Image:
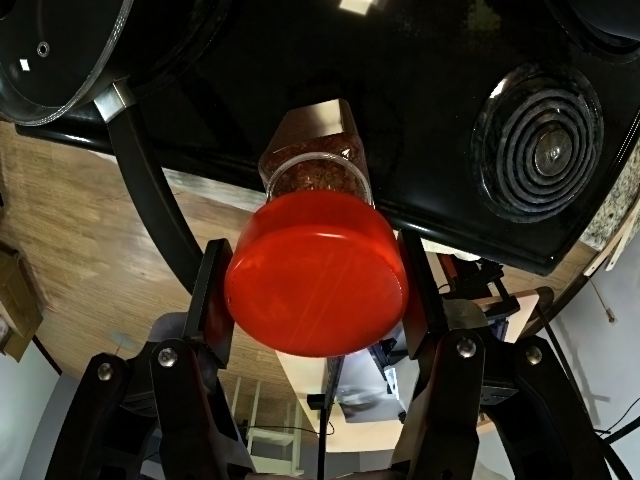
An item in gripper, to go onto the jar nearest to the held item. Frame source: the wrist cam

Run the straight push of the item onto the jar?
No. Tilt the item's back end 2 deg away from the viewer, pivoting on its leading end. Move the item 1.0 mm to the left and 8.3 mm away from the viewer. Then slide it straight on.
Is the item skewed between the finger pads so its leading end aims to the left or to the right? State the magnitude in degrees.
right, 3 deg
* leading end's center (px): [316, 262]
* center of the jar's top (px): [316, 225]
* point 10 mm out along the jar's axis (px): [315, 238]
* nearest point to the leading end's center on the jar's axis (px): [313, 279]
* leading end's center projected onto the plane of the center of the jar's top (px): [319, 210]
